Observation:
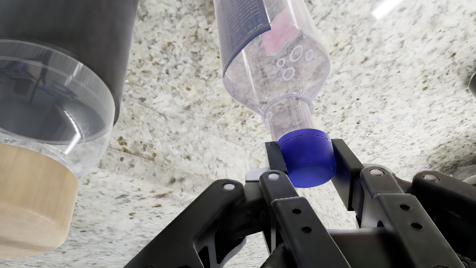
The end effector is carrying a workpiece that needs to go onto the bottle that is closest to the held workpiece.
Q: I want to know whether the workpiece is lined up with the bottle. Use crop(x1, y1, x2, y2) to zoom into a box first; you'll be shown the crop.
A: crop(250, 110, 350, 210)
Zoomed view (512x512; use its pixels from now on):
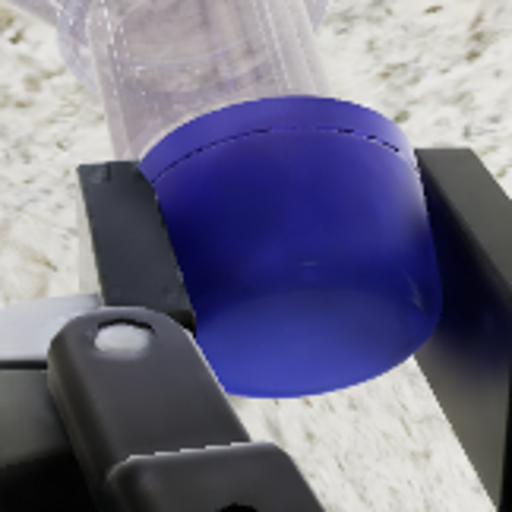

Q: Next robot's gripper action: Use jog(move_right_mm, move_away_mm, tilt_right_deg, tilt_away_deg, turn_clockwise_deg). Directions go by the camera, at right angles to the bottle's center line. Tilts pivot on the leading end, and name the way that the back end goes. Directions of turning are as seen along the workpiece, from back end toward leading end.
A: jog(-3.3, 1.6, 5, 0, 0)

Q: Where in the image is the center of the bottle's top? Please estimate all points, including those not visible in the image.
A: [232, 160]

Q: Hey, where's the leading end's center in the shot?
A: [269, 179]

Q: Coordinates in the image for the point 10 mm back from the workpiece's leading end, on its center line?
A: [284, 259]

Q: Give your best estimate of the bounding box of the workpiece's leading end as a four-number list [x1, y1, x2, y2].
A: [129, 93, 413, 254]

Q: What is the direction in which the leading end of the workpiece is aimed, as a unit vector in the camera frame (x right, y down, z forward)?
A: [-0.02, -0.80, 0.60]

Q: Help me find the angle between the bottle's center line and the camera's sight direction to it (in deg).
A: 56

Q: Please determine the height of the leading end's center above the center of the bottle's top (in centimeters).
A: 0.47

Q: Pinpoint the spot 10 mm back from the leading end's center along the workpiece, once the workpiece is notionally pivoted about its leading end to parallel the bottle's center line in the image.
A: [293, 258]

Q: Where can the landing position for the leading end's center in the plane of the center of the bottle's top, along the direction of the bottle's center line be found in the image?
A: [259, 144]
